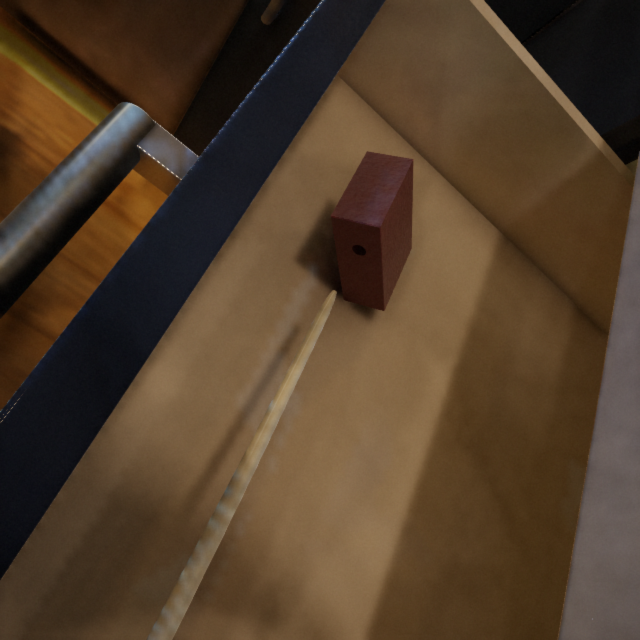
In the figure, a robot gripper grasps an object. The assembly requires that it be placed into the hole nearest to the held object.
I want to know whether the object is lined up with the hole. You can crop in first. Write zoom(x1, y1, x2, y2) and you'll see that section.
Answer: zoom(270, 180, 430, 340)
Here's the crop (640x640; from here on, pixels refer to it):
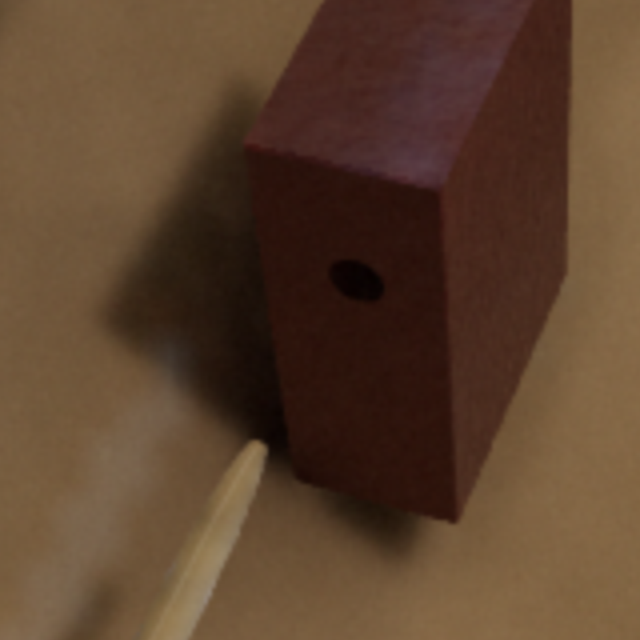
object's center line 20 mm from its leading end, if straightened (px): (194, 571)
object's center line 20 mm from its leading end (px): (207, 546)
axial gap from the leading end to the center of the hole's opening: 32.4 mm
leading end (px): (258, 445)
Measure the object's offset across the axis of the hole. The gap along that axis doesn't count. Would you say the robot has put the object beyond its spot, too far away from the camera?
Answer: No
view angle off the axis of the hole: 53 degrees
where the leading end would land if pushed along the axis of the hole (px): (353, 259)
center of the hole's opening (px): (356, 281)
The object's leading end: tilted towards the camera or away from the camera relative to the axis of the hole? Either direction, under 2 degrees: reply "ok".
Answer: away
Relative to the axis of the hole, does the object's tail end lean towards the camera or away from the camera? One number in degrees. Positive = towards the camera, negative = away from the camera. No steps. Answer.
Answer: 16
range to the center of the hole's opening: 28.6 cm
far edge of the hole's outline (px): (348, 297)
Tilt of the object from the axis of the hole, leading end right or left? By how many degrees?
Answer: 0 degrees
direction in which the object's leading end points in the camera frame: [0.32, -0.63, 0.70]
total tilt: 16 degrees
